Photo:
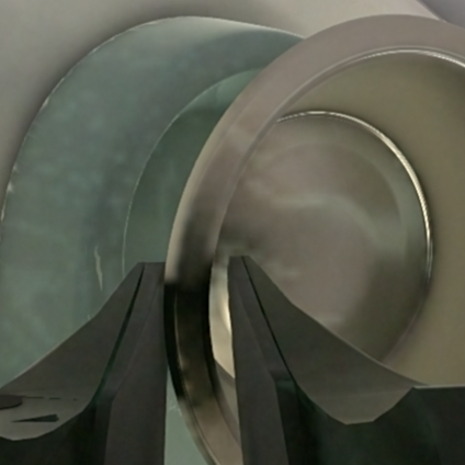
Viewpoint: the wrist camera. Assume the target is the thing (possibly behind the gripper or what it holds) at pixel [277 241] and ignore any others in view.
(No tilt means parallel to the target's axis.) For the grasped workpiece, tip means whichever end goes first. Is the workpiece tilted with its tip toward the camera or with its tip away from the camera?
It's tilted 12° with its tip away from the camera.
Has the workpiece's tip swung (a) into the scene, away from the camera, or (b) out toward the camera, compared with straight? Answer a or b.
a
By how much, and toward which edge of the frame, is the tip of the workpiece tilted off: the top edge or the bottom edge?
2° toward the bottom edge
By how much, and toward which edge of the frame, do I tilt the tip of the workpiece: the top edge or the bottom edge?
2° toward the top edge
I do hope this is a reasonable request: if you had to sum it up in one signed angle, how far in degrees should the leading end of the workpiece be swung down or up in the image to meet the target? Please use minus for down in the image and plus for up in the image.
+2°
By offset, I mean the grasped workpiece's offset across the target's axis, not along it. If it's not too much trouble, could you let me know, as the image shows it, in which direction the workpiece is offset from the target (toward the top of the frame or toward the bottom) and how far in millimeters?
Toward the bottom of the frame, 2.2 mm
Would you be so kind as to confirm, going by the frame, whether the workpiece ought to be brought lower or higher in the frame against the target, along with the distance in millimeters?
Higher, 2.2 mm
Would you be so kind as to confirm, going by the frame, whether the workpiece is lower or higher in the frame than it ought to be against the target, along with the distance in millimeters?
Lower, 2.2 mm
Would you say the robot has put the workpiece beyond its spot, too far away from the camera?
No
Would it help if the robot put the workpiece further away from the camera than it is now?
Yes
